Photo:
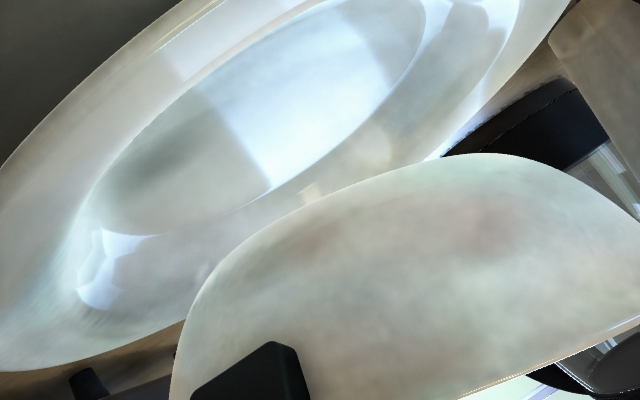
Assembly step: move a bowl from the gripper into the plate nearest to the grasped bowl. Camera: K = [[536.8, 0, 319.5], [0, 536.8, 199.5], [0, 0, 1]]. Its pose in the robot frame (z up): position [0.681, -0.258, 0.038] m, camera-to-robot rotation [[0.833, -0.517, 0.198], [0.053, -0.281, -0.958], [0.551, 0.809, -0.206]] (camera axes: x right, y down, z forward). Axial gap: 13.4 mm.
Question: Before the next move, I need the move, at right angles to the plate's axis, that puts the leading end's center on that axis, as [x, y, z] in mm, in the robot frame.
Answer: [-3.0, 16.6, 0.0]

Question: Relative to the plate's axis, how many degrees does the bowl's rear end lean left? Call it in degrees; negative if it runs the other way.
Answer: 13

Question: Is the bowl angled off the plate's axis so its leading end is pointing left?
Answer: no

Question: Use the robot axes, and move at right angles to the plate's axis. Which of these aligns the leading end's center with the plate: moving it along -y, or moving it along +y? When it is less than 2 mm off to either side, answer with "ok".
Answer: +y

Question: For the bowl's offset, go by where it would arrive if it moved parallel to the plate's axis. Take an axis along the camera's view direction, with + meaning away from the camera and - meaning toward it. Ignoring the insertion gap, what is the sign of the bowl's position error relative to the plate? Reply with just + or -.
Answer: +

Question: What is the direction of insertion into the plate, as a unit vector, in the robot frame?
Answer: [0.00, 0.00, -1.00]

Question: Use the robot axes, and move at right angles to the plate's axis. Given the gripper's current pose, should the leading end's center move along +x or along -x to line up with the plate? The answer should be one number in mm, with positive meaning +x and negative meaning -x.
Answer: -3
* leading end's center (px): (356, 210)
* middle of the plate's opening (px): (325, 157)
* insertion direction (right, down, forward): [-0.55, -0.81, 0.21]
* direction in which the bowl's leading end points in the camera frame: [-0.35, -0.91, 0.22]
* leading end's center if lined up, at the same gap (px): (355, 199)
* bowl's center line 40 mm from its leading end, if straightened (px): (441, 331)
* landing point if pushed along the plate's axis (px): (330, 172)
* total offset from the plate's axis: 17 mm
